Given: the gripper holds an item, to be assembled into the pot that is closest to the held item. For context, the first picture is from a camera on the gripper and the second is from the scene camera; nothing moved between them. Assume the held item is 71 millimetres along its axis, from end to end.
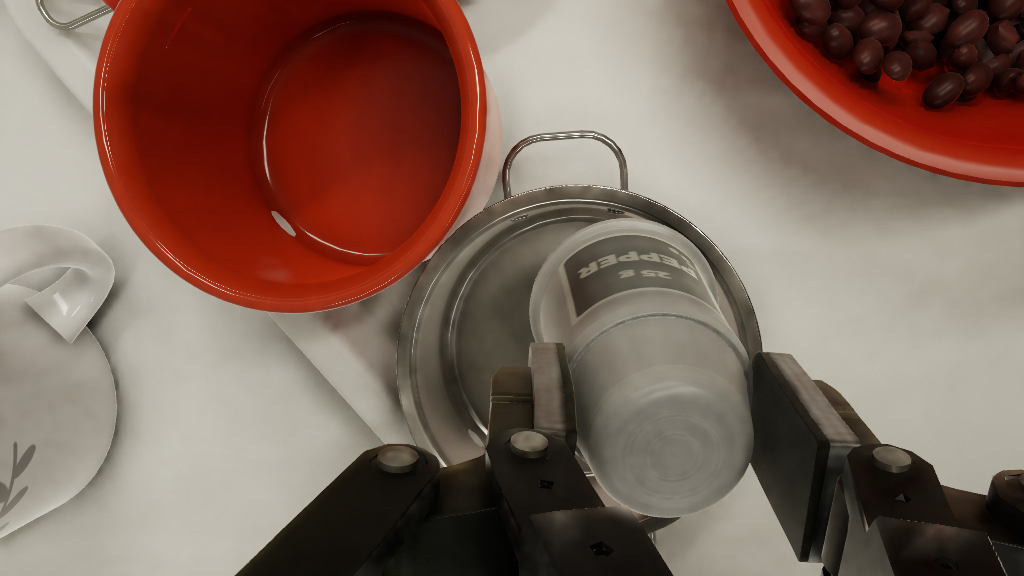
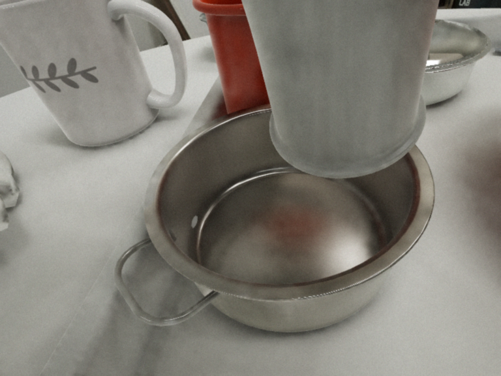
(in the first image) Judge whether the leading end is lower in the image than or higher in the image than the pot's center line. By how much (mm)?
Higher, 18.4 mm

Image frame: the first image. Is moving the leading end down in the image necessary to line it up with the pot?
Yes

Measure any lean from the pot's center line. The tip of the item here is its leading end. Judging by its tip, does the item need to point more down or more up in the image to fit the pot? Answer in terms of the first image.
down

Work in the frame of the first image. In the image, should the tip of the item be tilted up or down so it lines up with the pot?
down

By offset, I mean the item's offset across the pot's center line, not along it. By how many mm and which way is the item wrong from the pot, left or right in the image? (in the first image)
11.9 mm right

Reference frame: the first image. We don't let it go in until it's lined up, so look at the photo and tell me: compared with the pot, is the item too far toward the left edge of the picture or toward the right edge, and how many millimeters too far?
Toward the right edge, 11.9 mm
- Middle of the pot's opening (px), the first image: x=576, y=368
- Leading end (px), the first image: x=622, y=307
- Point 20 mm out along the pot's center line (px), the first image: x=573, y=382
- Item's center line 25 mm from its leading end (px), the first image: x=636, y=347
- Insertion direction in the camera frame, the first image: [0.10, -0.08, 0.99]
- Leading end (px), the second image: x=341, y=119
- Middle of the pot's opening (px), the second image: x=278, y=167
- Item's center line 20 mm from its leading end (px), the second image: x=339, y=65
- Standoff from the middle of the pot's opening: 15.7 mm
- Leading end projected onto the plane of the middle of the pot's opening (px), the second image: x=338, y=157
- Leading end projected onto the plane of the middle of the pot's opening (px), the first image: x=621, y=301

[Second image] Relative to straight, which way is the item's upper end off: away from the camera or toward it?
Its upper end is off toward the camera.
